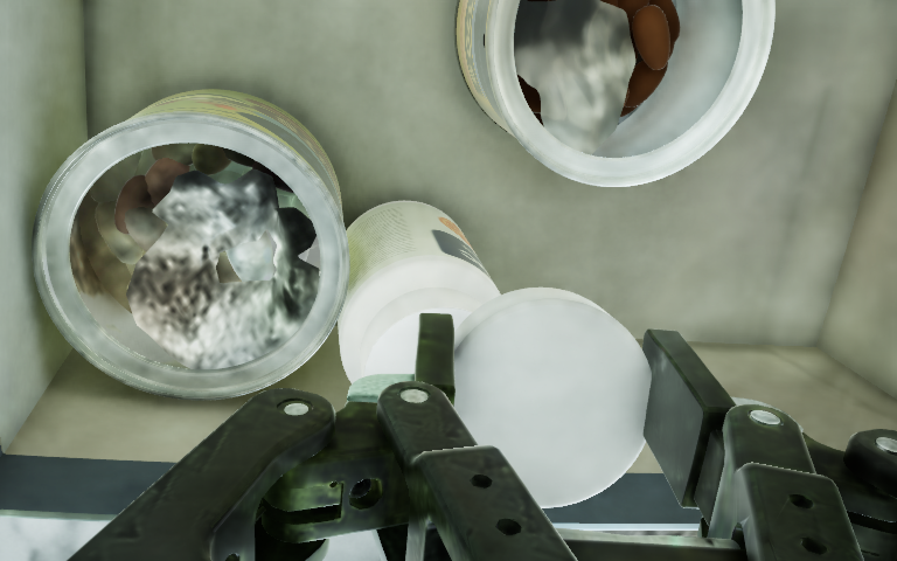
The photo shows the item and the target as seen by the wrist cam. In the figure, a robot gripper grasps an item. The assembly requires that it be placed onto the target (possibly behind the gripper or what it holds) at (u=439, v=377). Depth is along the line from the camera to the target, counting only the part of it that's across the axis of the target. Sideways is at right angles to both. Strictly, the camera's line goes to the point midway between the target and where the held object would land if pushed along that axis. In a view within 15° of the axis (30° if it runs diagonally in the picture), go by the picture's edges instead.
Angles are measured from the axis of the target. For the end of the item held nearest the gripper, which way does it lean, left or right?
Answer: left
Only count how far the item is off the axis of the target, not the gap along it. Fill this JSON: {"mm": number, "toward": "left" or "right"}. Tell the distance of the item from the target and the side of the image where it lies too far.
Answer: {"mm": 21.4, "toward": "right"}
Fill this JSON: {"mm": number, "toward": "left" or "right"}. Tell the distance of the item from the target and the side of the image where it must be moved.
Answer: {"mm": 21.4, "toward": "left"}
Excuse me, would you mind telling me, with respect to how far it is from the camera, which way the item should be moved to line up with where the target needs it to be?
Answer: Farther from the camera
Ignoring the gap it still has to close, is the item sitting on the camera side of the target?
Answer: Yes
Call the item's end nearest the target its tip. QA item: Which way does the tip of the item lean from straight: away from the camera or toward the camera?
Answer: The tip leans 14° away from the camera.
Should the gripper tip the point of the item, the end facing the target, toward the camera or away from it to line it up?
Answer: Toward the camera
